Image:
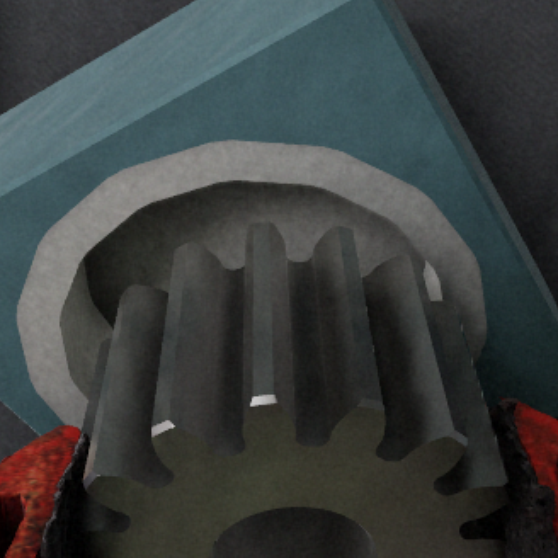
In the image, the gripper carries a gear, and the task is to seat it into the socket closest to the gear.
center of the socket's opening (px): [256, 343]
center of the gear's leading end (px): [284, 367]
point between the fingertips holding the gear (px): [290, 465]
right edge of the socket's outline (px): [447, 336]
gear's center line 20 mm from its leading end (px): [290, 513]
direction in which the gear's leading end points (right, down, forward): [-0.06, -0.54, 0.84]
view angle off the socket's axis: 43°
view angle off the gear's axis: 44°
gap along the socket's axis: 4.0 mm
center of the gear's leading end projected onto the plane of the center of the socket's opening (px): [283, 344]
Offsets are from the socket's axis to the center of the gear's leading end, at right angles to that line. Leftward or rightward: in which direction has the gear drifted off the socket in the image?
Rightward
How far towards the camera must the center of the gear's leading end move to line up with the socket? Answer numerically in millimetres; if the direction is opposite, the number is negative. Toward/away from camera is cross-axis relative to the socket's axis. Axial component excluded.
0.3
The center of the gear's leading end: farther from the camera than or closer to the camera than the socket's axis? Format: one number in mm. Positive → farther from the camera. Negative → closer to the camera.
0.3
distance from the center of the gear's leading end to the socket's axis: 3.3 mm
